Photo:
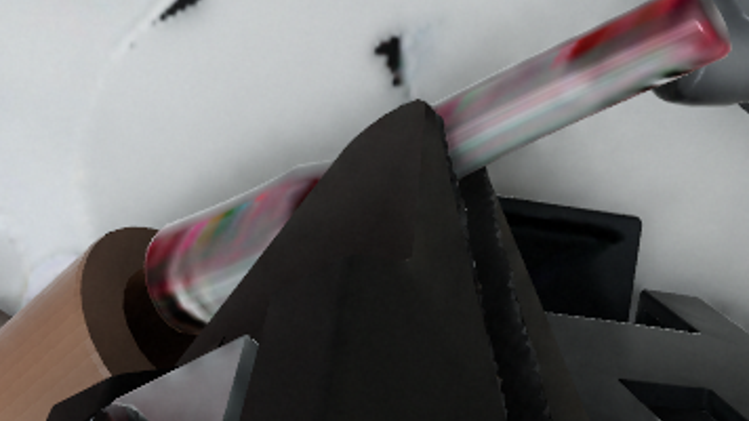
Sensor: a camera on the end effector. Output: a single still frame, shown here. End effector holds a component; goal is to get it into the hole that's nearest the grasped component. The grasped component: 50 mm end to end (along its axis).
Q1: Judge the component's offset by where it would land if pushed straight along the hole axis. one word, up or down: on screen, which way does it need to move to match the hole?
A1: down

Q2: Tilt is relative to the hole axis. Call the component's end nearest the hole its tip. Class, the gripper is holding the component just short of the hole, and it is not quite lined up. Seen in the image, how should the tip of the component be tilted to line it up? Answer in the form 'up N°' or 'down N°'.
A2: down 12.0°

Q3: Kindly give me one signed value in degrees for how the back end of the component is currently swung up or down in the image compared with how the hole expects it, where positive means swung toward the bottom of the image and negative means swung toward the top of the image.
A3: +12.0°
